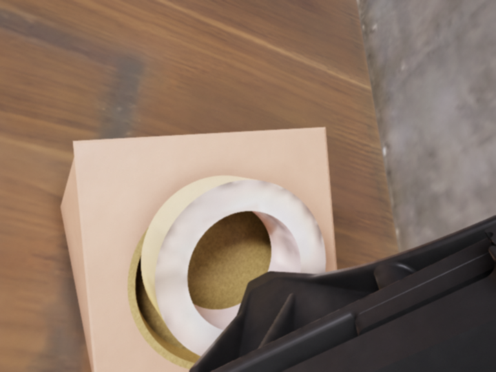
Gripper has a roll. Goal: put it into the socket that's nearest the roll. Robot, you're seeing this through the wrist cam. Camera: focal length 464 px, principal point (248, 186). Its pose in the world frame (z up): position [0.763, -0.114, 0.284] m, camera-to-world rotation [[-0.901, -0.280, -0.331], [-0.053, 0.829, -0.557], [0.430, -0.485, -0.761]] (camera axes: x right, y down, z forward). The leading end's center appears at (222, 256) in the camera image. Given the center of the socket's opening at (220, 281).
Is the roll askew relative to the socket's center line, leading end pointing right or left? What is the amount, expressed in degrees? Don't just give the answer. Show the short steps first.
Leading end at (222, 256)
20 mm back along its center line: (240, 267)
If it were straight, that would be at (235, 263)
The difference has a component of 5.7 px right
At about 2.49 px/mm, that's 5.7 / 2.49 = 2.3 mm
Its rear end leans asin(2.3 / 20) = 7° that way, so its leading end points left
=> Left, 7°
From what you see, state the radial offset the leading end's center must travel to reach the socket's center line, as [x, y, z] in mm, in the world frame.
[-3.9, 9.7, -5.6]
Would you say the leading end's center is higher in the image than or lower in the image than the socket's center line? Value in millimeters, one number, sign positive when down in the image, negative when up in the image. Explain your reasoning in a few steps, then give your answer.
Leading end at (222, 256), socket at (220, 281)
Gap along the axis ≈ 6.8 mm
Pushed straight in, it lands at (219, 254)
Its miss has a component of 26.8 px up in the image
Scale that way ≈ 2.26 px/mm
Offset = 26.8 / 2.26 = 11.9 mm
=> -11.9
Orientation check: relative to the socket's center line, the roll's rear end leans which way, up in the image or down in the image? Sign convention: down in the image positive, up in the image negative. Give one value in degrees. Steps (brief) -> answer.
Leading end at (222, 256)
20 mm back along its center line: (240, 267)
If it were straight, that would be at (235, 263)
The difference has a component of 4.5 px down in the image
At about 2.58 px/mm, that's 4.5 / 2.58 = 1.7 mm
Its rear end leans asin(1.7 / 20) = 5° that way, so its leading end points up in the image
=> 5
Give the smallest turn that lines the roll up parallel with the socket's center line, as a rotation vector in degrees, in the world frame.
[3, 6, -4]
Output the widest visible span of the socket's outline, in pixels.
169 px
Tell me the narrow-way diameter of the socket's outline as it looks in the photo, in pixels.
158 px
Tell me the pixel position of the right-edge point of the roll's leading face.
(294, 251)
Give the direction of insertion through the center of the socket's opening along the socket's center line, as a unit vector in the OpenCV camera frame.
[-0.29, 0.00, 0.96]
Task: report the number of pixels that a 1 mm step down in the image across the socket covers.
2.3
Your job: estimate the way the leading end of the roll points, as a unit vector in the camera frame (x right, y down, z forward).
[-0.40, -0.08, 0.91]
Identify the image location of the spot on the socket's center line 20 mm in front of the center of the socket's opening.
(232, 290)
